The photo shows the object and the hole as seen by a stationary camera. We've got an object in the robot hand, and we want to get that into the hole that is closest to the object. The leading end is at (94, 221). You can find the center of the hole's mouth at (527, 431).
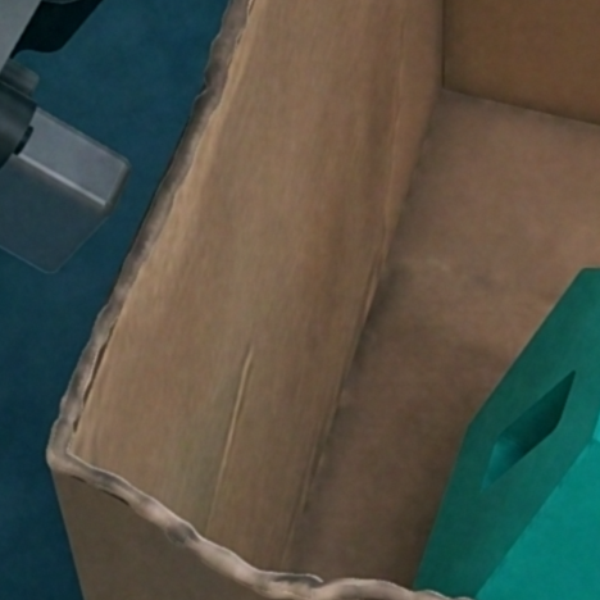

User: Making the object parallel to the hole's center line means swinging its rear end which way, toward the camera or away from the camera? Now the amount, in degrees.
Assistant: toward, 1°

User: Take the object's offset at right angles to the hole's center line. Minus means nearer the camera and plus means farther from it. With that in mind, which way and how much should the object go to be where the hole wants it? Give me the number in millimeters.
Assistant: +2 mm

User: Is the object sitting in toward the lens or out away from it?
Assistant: in

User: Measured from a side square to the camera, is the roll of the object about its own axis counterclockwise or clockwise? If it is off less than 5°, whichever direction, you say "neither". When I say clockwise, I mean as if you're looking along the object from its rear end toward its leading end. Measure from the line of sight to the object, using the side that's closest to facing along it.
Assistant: counterclockwise

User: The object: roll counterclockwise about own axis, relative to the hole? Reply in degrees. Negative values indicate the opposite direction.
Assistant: -3

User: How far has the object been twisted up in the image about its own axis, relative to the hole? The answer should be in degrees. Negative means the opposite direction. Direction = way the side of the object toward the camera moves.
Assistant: -3
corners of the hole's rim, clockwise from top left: (497, 435), (577, 366), (557, 427), (477, 495)
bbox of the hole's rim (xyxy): [477, 366, 577, 495]
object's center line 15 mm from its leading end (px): (19, 178)
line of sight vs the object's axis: 81°
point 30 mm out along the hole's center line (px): (384, 350)
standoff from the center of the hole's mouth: 86 mm
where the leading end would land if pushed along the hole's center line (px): (514, 459)
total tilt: 1°
